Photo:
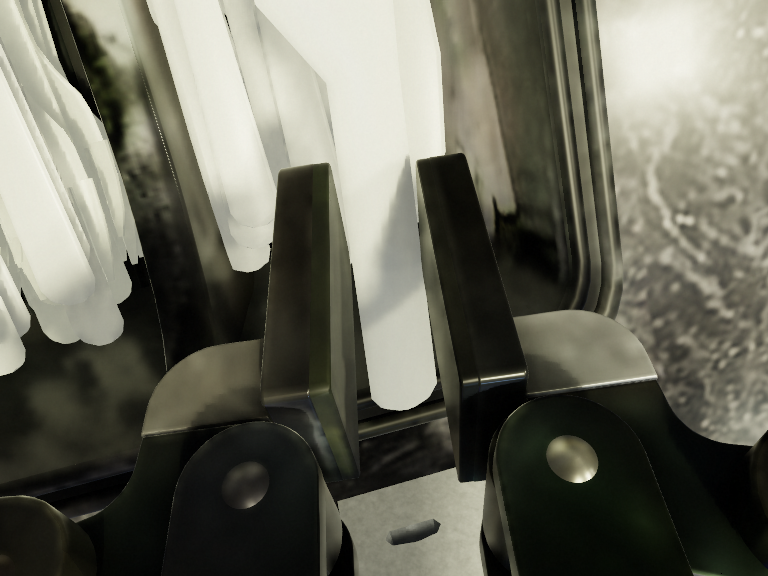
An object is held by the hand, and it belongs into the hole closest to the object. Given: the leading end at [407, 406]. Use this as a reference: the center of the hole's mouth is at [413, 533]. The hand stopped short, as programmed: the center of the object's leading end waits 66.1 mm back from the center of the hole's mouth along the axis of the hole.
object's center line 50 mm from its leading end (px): [372, 201]
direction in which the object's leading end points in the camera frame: [0.13, 0.72, 0.68]
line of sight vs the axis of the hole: 16°
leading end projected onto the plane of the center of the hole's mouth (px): [427, 513]
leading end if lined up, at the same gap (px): [386, 432]
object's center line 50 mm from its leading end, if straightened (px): [375, 233]
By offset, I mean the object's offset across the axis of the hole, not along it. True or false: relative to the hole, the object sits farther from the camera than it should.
True
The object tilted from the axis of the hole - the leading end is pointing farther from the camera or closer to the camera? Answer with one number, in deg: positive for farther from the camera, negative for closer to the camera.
-8
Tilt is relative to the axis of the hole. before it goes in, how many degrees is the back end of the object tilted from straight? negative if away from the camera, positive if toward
-8°
